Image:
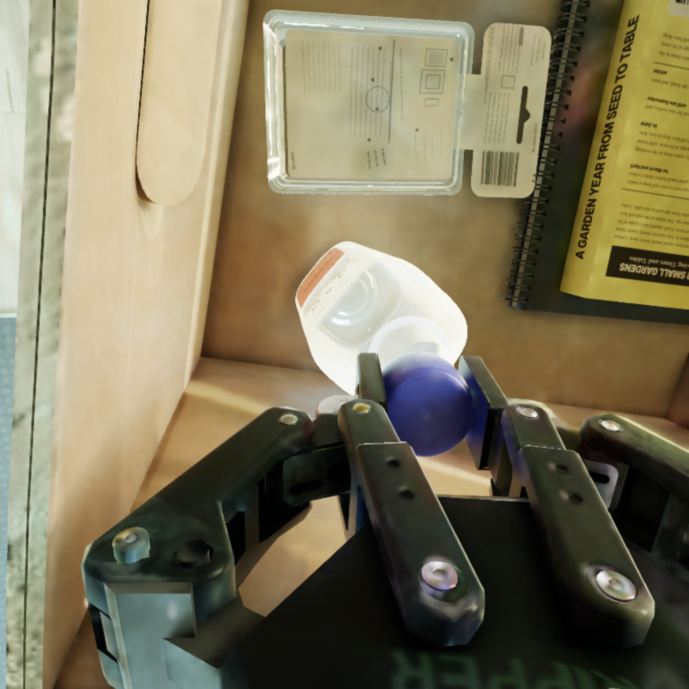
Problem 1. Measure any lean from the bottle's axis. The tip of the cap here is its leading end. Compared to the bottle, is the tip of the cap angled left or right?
Right.

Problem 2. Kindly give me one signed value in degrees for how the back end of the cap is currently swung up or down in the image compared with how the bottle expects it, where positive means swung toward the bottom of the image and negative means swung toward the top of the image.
-3°

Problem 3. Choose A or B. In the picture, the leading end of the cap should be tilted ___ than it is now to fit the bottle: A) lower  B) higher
B

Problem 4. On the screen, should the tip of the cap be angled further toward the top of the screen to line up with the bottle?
Yes

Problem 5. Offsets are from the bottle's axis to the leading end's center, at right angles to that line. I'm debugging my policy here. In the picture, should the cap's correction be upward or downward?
Upward

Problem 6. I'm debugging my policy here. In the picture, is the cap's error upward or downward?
Downward

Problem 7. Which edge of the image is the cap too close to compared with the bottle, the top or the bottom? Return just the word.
bottom

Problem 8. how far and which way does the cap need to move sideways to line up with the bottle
4.7 mm right

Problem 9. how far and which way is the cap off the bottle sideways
4.7 mm left
